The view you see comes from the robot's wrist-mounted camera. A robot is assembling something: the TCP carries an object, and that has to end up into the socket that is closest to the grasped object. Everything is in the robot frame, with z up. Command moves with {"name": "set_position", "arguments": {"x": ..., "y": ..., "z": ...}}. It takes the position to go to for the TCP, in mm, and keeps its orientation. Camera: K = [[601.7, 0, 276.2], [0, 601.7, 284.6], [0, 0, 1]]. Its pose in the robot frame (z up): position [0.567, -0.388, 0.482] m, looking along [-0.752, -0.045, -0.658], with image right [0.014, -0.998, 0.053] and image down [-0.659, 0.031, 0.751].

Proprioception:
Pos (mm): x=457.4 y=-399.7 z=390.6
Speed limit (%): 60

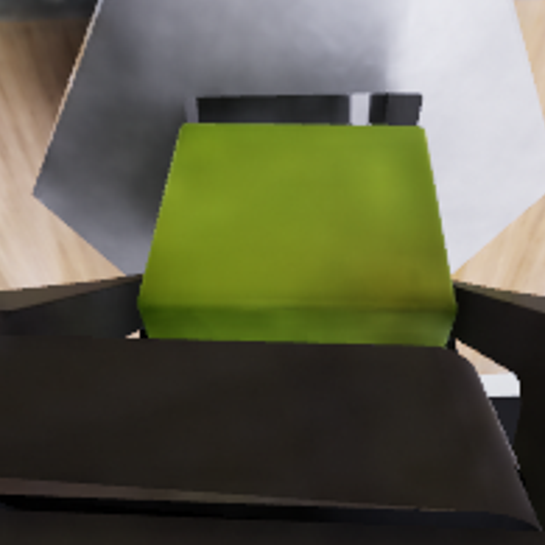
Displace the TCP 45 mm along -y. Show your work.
Now at x=457.4 y=-399.7 z=390.6
Move by x=0.0 y=-45.0 z=0.0
x: 457.4 + 0.0 = 457.4
y: -399.7 - 45.0 = -444.7
z: 390.6 + 0.0 = 390.6
Final answer: {"name": "set_position", "arguments": {"x": 457.4, "y": -444.7, "z": 390.6}}
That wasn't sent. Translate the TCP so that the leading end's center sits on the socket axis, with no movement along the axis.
{"name": "set_position", "arguments": {"x": 457.7, "y": -400.3, "z": 390.6}}
